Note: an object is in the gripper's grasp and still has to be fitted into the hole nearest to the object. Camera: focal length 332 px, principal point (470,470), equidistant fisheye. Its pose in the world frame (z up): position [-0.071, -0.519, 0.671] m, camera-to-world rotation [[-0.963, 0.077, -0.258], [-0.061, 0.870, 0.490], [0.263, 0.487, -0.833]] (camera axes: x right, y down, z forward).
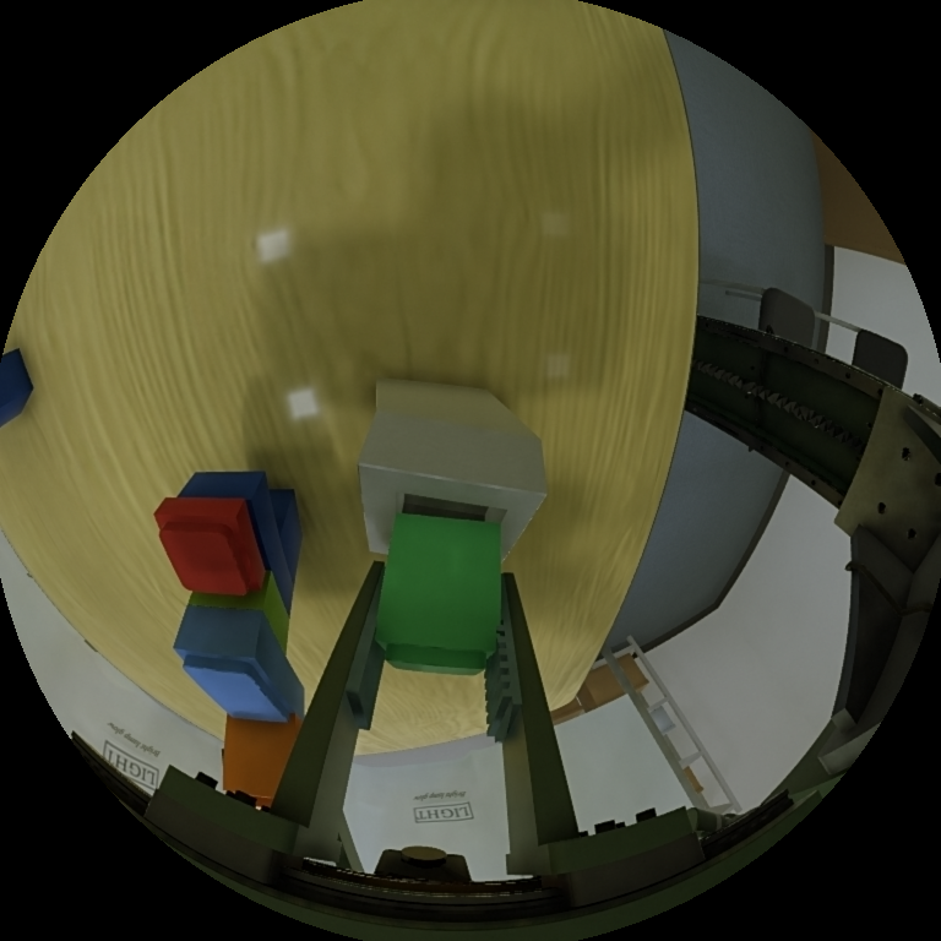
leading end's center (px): (446,541)
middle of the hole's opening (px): (445,528)
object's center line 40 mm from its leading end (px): (435,659)
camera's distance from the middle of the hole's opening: 11.3 cm
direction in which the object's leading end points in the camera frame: [0.05, -0.77, 0.64]
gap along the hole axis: 3 mm
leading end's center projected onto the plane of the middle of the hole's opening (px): (447,533)
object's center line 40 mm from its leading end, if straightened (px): (434,659)

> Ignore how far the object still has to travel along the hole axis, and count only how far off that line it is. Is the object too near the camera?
No

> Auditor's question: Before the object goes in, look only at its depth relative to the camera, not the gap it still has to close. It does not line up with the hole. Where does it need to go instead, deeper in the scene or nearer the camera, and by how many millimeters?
Nearer the camera, 3 mm

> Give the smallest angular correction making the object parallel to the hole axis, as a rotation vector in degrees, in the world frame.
[0, 1, 0]

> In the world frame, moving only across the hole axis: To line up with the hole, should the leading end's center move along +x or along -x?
+x

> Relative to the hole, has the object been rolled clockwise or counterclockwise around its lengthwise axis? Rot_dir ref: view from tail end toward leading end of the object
counterclockwise

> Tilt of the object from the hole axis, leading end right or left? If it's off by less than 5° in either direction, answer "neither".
neither

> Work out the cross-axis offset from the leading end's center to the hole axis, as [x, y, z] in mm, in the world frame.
[0.9, -3.0, 0.9]
